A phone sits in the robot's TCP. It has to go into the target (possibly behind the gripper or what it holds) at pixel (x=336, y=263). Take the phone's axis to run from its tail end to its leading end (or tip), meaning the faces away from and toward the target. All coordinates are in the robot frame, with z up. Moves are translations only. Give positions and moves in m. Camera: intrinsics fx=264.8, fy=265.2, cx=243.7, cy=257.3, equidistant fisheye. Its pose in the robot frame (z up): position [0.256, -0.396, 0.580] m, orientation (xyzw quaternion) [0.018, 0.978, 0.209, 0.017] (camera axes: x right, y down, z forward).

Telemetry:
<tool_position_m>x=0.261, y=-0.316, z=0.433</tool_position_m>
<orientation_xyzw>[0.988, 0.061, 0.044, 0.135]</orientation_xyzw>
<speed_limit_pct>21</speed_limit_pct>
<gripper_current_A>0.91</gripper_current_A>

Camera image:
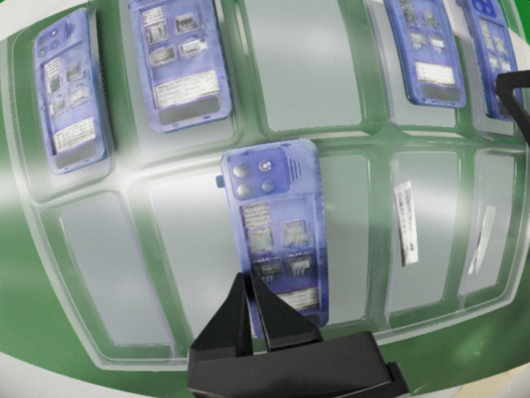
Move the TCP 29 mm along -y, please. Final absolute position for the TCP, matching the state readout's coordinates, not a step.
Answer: x=0.261, y=-0.345, z=0.433
